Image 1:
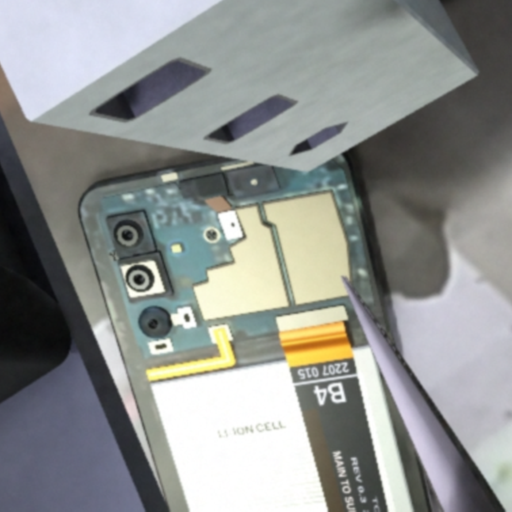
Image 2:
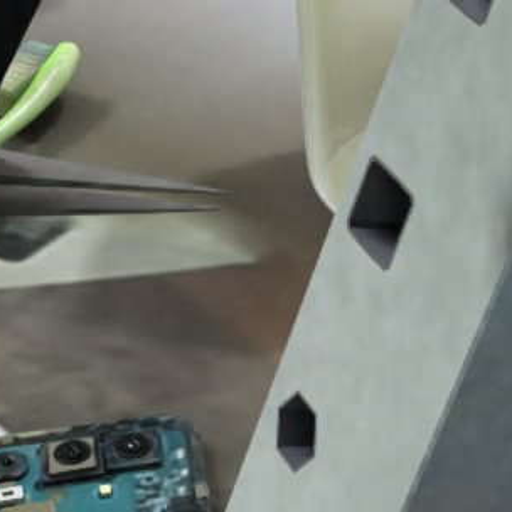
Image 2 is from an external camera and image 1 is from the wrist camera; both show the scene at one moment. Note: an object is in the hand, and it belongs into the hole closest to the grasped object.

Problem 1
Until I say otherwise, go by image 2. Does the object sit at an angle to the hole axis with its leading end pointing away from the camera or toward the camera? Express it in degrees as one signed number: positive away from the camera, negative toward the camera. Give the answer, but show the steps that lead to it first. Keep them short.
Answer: If it were straight, the object would be seen about 60° from end-on
It's seen about 57° from end-on
Its tail end leans 60 - 57 = 3° toward the camera, so its leading end points away from the camera
=> 3
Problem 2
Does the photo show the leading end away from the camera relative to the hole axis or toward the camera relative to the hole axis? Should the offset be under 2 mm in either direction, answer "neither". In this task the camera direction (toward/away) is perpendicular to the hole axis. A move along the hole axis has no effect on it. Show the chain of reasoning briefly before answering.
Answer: Image 2: leading end at (222, 200), hole at (379, 212)
Image 1: leading end at (343, 276), hole at (251, 120)
Let g be the gap along the axis, d the offset away from image 2's camera, and s the offset downward in image 2
s ≈ -0.3 mm
In image 2 it looks 23.7 mm out along the axis: 0.82 g + 0.57 d = 23.7
In image 1 it looks 1.7 mm across the axis (right is positive): -0.74 d + 0.67 s = 1.7
Solving: g = 30.7 mm, d = -2.6 mm
=> toward
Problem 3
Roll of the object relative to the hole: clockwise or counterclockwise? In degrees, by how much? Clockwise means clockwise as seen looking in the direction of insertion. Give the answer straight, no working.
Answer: 6° clockwise
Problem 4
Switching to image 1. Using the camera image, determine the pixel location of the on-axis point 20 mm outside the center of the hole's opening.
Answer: (305, 224)
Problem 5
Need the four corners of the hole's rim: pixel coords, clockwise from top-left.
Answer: (205, 136), (273, 95), (295, 104), (231, 142)
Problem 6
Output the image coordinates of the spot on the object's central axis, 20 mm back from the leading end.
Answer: (403, 385)
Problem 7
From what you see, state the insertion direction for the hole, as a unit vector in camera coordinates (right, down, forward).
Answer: [-0.44, -0.88, 0.17]
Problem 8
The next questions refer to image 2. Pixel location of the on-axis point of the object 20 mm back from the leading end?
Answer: (104, 191)
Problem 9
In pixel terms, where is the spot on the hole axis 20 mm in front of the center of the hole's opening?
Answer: (273, 206)
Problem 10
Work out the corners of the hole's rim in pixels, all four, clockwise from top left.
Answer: (373, 156), (413, 199), (386, 269), (347, 226)
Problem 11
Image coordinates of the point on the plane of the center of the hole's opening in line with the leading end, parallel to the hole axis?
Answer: (388, 211)
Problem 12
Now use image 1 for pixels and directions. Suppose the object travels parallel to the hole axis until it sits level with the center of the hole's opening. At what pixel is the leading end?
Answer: (259, 113)
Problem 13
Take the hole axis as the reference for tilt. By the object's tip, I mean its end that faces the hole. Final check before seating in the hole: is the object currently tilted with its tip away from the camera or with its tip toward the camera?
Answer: It is tilted with its tip 2° away from the camera.
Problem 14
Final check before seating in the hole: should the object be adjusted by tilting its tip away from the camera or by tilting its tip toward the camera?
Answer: It should be adjusted by tilting its tip 2° toward the camera.
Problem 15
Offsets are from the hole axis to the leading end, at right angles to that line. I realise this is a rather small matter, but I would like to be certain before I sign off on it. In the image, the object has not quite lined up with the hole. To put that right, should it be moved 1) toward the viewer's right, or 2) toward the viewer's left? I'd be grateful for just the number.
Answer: 2
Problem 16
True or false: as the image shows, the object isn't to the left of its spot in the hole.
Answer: True
